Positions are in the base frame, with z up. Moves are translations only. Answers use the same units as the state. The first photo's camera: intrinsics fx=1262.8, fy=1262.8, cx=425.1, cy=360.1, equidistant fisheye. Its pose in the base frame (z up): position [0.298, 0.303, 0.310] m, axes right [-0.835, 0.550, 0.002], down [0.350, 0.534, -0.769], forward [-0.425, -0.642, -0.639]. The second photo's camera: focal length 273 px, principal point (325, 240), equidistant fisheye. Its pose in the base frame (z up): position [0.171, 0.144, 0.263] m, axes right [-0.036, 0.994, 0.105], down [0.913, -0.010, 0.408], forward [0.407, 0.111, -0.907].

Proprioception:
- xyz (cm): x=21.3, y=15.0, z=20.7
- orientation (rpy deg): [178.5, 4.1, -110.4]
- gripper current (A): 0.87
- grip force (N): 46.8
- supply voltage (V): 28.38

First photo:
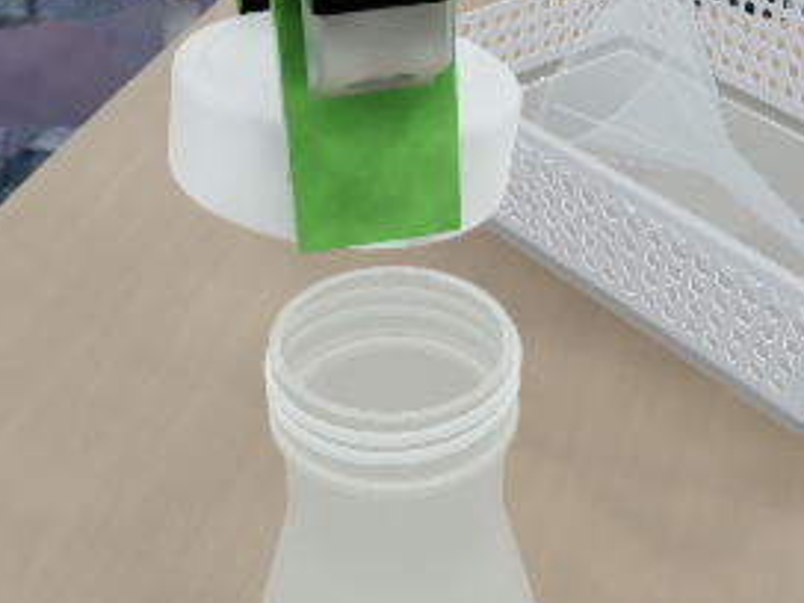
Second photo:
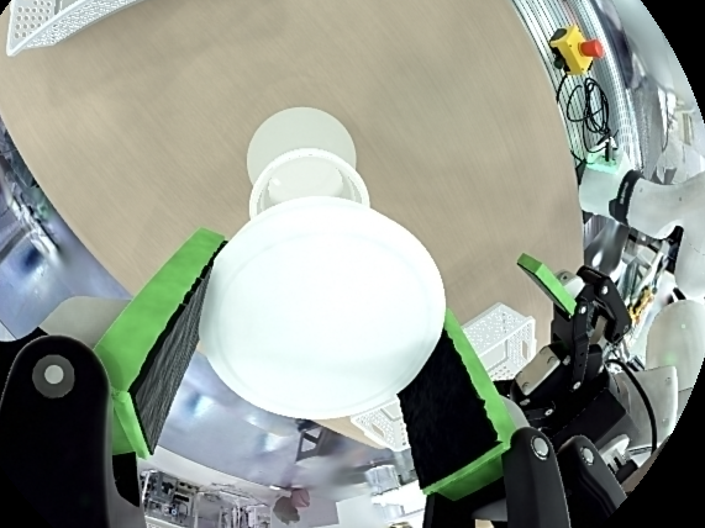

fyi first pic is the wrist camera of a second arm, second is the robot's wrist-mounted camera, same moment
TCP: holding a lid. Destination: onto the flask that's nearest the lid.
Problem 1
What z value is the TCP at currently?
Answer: 20.7

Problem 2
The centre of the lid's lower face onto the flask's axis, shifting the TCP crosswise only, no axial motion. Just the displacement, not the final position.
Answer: x=-1.0, y=-0.1, z=0.0
